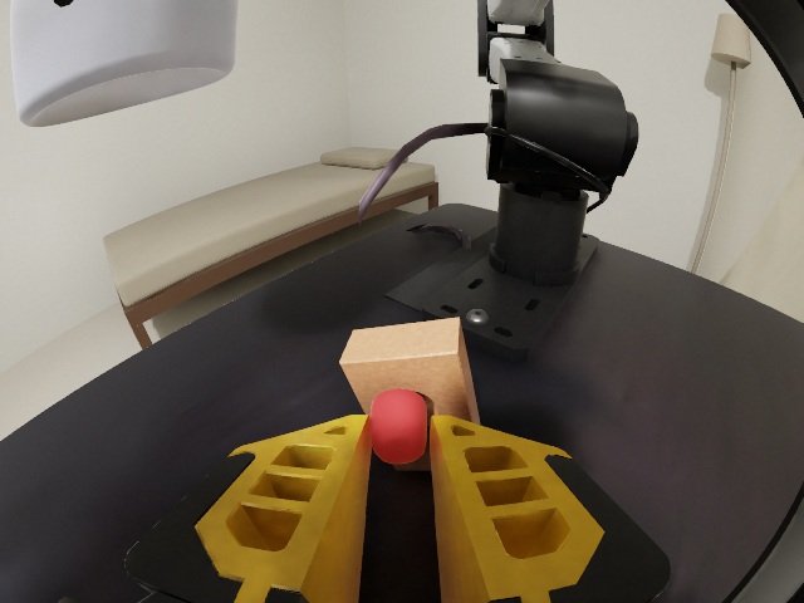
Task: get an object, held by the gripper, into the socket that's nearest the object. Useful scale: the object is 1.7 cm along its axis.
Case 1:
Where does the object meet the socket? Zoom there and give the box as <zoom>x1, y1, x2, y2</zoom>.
<zoom>320, 330, 460, 470</zoom>
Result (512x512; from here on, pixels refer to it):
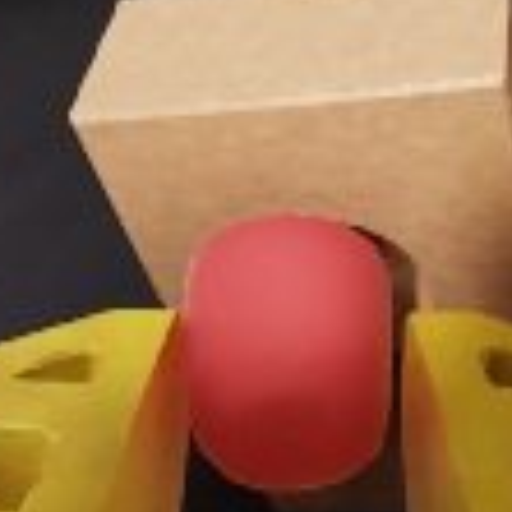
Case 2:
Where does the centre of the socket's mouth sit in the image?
(319, 295)
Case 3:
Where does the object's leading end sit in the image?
(289, 280)
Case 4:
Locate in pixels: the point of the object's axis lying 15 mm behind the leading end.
(286, 431)
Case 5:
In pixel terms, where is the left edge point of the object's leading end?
(186, 270)
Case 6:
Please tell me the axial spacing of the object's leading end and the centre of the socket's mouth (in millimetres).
2.1 mm
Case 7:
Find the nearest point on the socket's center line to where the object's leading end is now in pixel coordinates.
(316, 314)
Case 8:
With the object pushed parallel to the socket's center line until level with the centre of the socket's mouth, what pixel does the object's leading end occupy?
(293, 261)
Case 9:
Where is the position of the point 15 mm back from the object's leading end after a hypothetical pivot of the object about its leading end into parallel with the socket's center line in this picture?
(254, 435)
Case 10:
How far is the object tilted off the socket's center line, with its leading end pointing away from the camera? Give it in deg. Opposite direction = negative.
5
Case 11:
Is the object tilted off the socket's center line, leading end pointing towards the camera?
no
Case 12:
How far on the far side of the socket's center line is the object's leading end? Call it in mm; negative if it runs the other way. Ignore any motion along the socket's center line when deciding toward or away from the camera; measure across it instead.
-3.7
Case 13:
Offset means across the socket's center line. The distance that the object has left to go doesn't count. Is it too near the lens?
Yes
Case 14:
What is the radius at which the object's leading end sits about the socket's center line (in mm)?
4.6 mm
